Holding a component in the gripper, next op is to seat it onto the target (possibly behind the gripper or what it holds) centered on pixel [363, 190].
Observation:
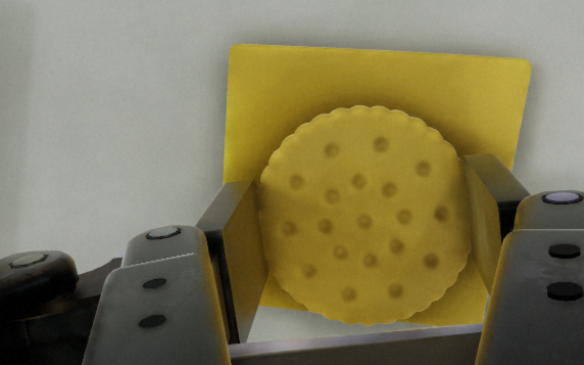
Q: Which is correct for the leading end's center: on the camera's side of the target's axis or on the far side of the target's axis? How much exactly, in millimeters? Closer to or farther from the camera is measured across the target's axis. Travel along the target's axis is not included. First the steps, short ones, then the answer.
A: Leading end at (364, 215), target at (363, 190)
Gap along the axis ≈ 8.1 mm
Pushed straight on, it lands at (363, 203)
Its miss has a component of 12.4 px away from the camera
Scale that way ≈ 4.17 px/mm
Offset = 12.4 / 4.17 = 3.0 mm
So: far side, 3.0 mm
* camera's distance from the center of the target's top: 14.6 cm
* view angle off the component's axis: 17°
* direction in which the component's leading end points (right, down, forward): [0.08, -0.21, 0.97]
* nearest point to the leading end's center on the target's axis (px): (364, 202)
